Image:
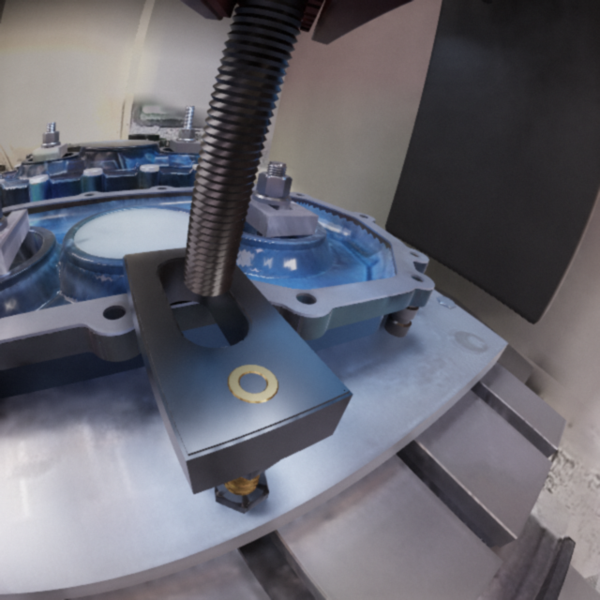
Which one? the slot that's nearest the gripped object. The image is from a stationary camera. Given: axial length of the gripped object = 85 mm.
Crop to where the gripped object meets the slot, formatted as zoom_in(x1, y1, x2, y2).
zoom_in(50, 30, 420, 400)
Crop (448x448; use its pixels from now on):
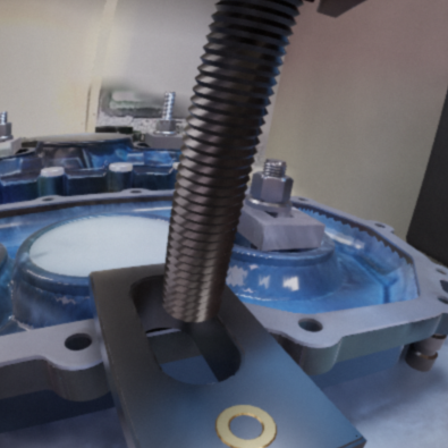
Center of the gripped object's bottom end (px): x=191, y=301
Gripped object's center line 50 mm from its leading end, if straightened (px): x=214, y=90
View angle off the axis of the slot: 58°

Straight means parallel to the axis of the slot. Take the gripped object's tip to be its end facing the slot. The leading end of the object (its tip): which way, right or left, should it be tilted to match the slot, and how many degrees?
Right, 4°

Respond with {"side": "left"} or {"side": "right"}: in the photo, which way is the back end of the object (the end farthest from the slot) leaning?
{"side": "right"}

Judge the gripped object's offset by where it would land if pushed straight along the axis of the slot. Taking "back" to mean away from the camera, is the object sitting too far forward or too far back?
too far back

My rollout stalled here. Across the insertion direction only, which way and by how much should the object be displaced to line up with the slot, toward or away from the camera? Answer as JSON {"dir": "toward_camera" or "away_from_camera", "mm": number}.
{"dir": "toward_camera", "mm": 1.3}
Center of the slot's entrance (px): x=179, y=319

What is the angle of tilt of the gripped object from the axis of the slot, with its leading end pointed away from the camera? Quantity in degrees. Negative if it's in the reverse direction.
+10

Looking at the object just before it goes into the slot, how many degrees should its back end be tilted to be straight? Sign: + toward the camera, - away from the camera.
-10°

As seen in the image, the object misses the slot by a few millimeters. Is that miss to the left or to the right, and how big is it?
To the right, 2.8 mm

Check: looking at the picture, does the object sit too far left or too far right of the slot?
Too far right
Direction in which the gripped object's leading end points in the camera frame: [-0.30, 0.72, 0.63]
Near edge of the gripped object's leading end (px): x=190, y=322
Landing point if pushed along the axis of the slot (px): x=190, y=317
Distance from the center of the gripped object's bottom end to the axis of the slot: 3.1 mm
